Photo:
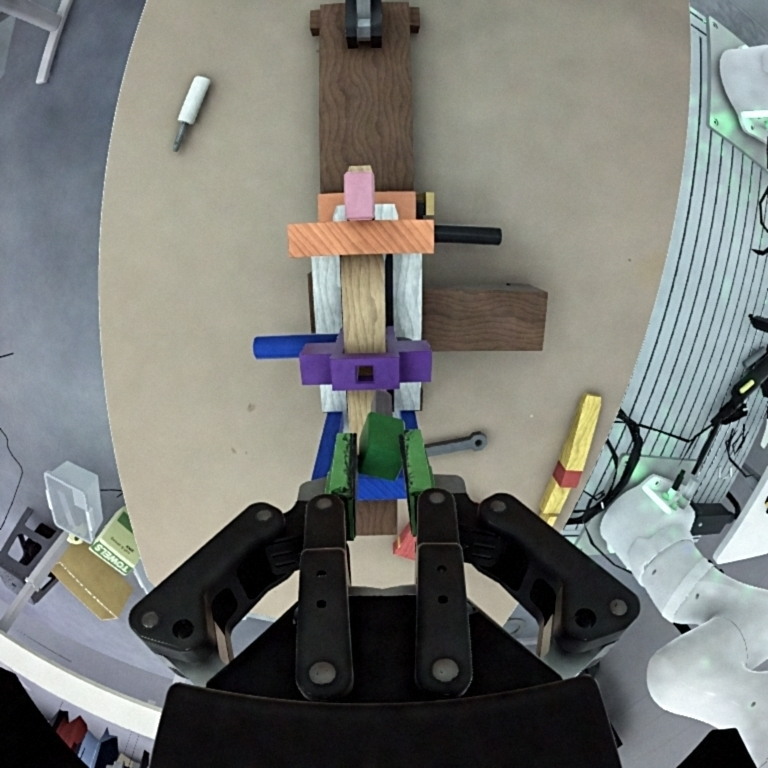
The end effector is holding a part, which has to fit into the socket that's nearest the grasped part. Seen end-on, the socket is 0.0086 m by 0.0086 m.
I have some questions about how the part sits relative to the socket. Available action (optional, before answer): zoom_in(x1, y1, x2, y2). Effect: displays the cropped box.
zoom_in(330, 330, 430, 430)
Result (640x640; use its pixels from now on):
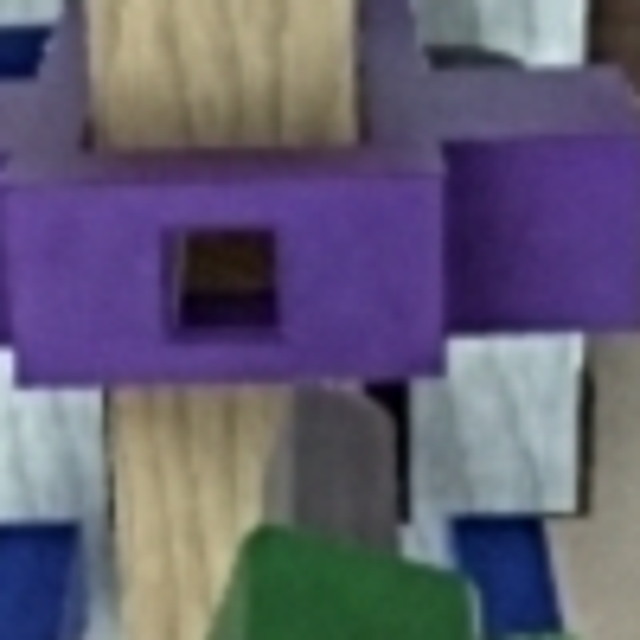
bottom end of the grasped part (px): [326, 413]
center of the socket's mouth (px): [225, 284]
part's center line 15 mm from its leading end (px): [328, 522]
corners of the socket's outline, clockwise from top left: [165, 231], [280, 228], [284, 335], [170, 338]
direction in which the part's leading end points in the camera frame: [-0.02, -0.50, 0.87]
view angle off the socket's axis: 21 degrees
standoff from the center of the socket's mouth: 16 mm
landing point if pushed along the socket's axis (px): [324, 333]
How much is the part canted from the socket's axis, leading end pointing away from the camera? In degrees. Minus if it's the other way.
-7
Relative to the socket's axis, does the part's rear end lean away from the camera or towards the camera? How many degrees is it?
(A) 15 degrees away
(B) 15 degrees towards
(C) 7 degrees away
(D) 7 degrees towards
C
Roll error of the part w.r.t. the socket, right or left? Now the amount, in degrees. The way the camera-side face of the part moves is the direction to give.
19 degrees right
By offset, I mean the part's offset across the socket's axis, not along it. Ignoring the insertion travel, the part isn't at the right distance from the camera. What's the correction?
Bring it closer to the camera.
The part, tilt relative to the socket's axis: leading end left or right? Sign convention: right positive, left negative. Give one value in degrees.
0
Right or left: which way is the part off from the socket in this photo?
It's off to the right.
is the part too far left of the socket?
no
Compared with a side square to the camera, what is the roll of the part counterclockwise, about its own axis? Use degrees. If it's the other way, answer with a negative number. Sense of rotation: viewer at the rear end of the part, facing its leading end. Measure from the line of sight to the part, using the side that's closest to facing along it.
-18
